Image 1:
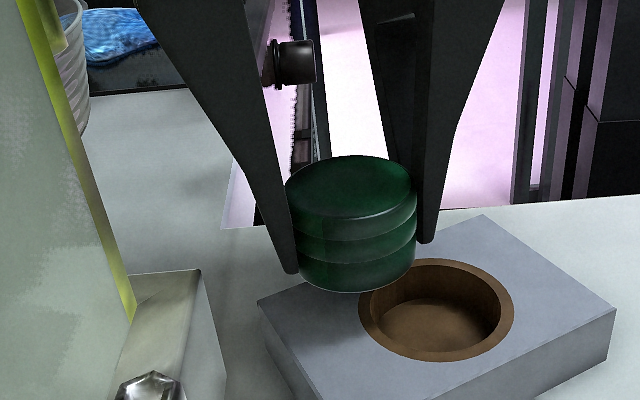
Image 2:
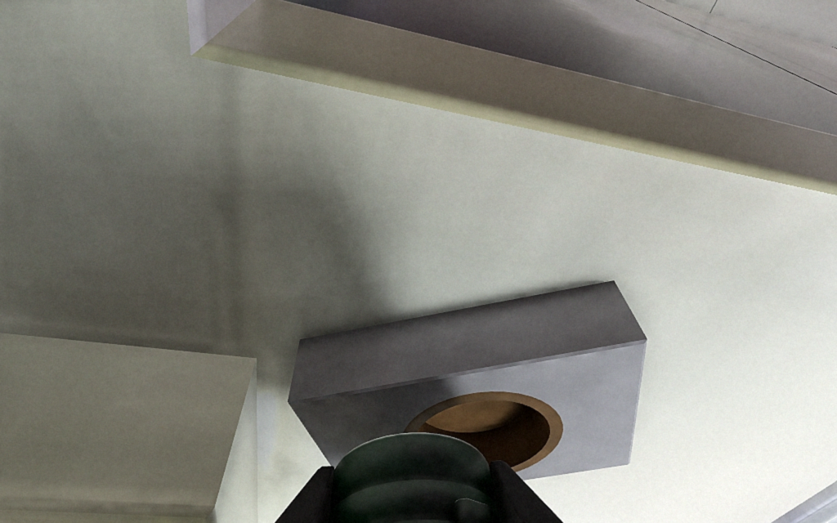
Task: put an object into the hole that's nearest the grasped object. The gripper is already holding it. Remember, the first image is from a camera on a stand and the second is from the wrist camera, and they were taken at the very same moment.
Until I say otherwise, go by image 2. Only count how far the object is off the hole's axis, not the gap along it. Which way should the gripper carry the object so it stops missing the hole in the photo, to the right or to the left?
It should carry it to the right.

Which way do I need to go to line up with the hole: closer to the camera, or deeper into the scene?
Deeper into the scene.

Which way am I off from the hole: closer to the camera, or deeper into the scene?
Closer to the camera.
